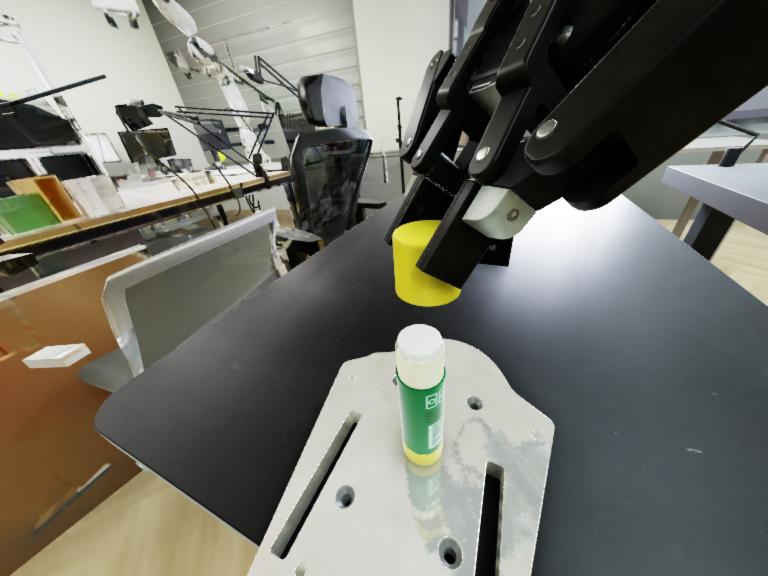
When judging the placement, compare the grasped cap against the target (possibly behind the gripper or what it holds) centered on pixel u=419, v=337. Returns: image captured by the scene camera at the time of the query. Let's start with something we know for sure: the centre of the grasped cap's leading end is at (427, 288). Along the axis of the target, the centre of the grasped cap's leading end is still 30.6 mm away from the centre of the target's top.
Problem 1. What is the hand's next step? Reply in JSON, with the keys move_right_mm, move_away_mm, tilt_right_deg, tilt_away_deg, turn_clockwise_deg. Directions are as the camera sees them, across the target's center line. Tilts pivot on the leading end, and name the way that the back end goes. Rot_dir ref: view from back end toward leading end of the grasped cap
{"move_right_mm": -4.5, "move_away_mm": -2.0, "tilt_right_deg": 0, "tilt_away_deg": 0, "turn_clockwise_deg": 0}
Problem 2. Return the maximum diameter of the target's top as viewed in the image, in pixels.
45
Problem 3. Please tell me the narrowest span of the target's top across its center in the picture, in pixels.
31
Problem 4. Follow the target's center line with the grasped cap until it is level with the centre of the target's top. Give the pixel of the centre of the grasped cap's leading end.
(427, 335)
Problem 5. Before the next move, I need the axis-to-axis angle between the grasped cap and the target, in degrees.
0
